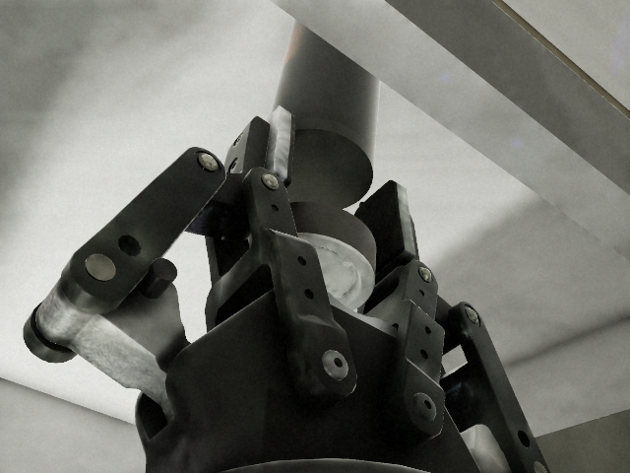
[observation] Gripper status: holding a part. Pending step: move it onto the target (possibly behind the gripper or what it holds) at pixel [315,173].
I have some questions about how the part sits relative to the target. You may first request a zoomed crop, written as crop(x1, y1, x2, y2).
crop(240, 40, 480, 280)
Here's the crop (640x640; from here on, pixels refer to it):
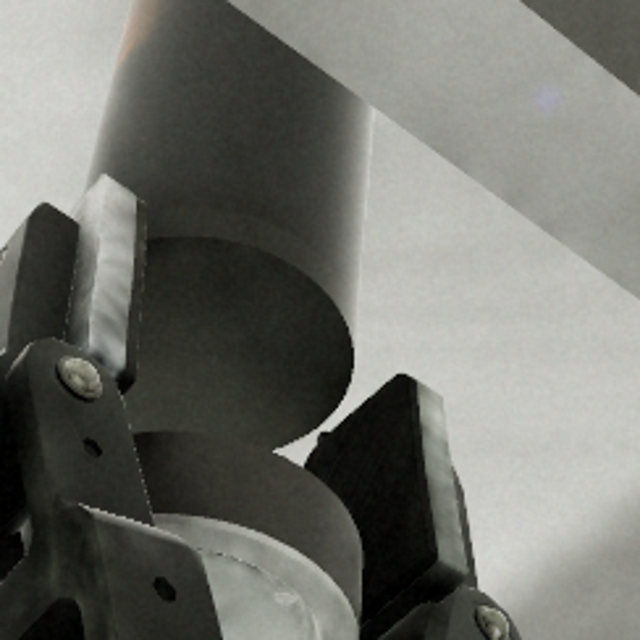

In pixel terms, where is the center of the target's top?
(200, 355)

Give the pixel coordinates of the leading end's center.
(188, 553)

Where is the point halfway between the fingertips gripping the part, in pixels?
(229, 327)

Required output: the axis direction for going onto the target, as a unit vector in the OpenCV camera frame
[0.11, -0.77, 0.63]

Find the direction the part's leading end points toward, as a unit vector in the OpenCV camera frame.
[0.09, -0.75, 0.66]

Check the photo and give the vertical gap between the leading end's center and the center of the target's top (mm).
35.1 mm

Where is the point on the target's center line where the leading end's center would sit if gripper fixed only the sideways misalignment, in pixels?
(169, 564)

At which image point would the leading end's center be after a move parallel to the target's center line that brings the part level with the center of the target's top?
(218, 343)

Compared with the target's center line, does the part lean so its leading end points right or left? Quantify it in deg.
Left, 0.7°

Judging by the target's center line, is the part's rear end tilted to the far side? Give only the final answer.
No

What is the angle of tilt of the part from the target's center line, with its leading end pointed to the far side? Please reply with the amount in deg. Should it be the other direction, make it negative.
+2.0

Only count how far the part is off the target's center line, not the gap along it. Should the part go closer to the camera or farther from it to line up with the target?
Farther

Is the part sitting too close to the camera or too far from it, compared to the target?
Too close
